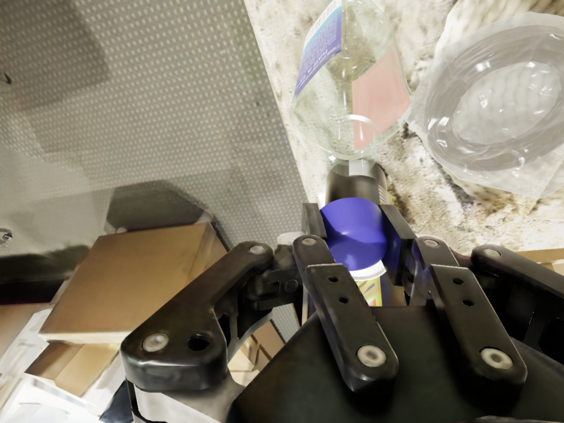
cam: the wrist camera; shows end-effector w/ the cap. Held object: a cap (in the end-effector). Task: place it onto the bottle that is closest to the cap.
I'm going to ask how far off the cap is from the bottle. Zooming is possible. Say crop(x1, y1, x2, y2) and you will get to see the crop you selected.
crop(250, 80, 440, 270)
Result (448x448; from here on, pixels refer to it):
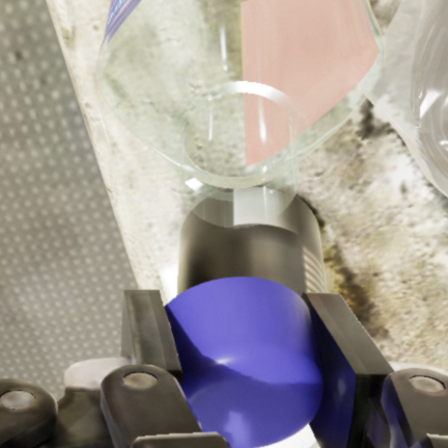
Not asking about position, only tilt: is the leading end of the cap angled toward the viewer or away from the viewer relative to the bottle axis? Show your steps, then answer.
If it were straight, the cap would be seen about 47° from end-on
It's seen about 50° from end-on
Its rear end leans 50 - 47 = 3° away from the viewer, so its leading end points toward the viewer
Answer: Toward
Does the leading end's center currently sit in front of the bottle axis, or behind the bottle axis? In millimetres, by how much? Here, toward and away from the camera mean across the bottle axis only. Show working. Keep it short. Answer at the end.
Leading end at [230, 330], bottle at [238, 182]
Gap along the axis ≈ 33.5 mm
Pushed straight on, it lands at [229, 222]
Its miss has a component of 39.2 px away from the viewer
Scale that way ≈ 3.58 px/mm
Offset = 39.2 / 3.58 = 10.9 mm
Answer: 10.9 mm behind
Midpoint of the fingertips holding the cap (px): [225, 334]
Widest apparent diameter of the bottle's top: 120 px
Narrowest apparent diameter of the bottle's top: 95 px
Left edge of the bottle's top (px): [178, 185]
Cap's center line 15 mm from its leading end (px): [240, 391]
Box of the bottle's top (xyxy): [179, 132, 299, 228]
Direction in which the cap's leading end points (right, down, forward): [0.00, -0.74, 0.67]
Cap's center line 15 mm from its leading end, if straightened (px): [231, 389]
